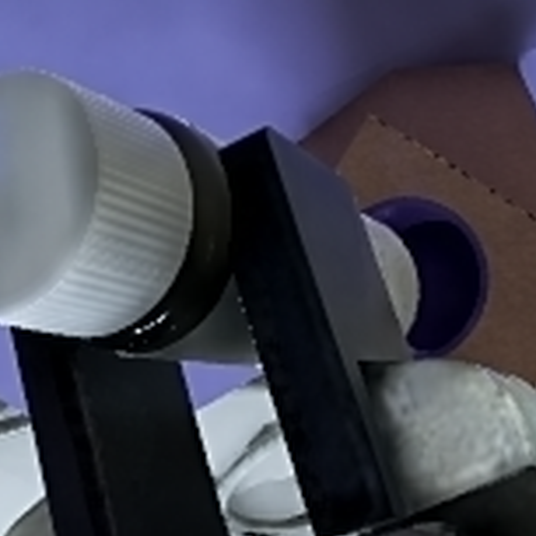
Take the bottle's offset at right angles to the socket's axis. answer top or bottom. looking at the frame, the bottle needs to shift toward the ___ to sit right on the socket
top

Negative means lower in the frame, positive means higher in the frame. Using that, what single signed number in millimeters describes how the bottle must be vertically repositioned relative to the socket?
+3 mm

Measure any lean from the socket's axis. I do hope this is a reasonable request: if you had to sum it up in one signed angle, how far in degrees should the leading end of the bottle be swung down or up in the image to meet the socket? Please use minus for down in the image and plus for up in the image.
+4.6°

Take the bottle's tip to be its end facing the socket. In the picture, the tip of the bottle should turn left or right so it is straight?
left

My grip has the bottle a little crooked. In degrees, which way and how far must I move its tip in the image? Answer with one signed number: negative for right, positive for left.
4.7°

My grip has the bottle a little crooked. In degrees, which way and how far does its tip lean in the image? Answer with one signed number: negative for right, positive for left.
-4.7°

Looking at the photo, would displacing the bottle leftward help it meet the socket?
No

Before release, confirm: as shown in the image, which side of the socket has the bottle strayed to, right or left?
Left
